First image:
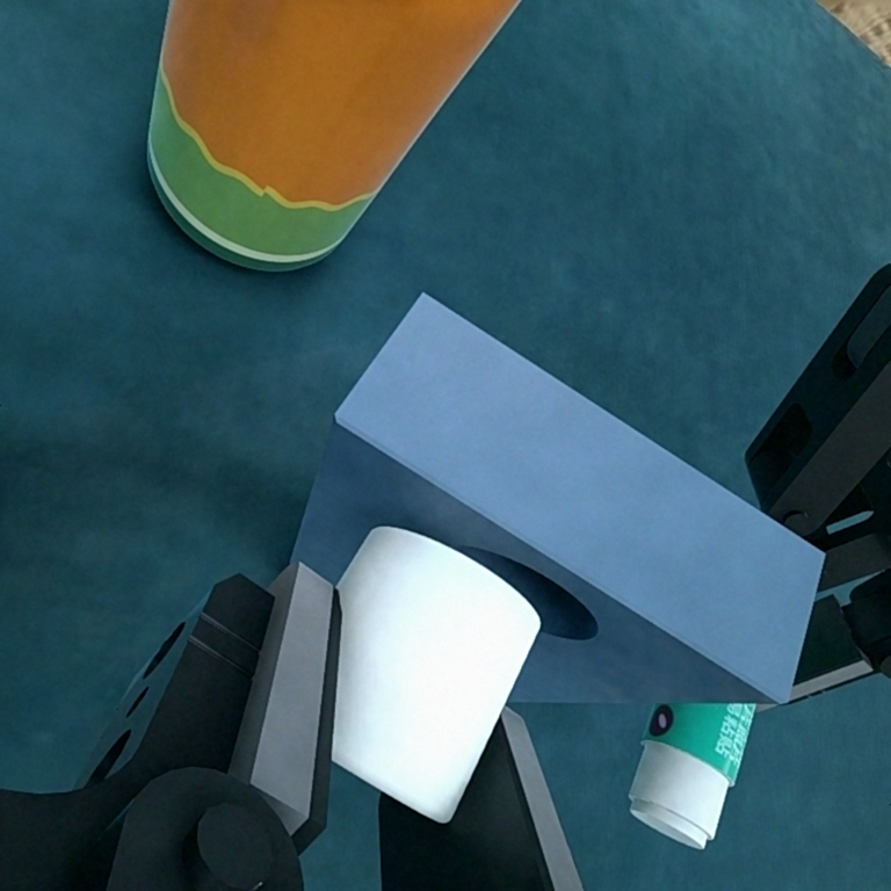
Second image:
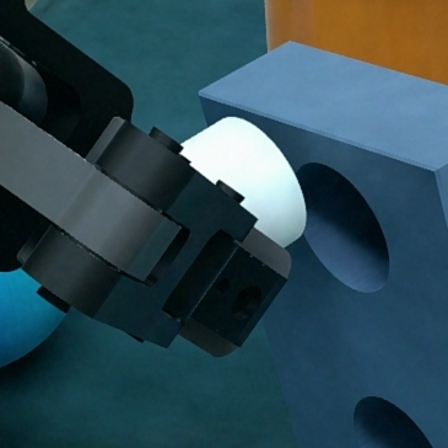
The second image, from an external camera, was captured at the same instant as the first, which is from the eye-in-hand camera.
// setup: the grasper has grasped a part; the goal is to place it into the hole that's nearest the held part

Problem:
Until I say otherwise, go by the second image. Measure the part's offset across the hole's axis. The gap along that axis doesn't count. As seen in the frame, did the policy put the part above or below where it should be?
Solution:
Above
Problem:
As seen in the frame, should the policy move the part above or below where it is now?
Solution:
Below
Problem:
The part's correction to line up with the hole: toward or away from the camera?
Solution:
Toward
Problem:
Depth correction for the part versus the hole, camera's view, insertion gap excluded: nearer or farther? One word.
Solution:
nearer
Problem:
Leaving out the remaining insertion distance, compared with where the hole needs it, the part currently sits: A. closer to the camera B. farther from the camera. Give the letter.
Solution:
B
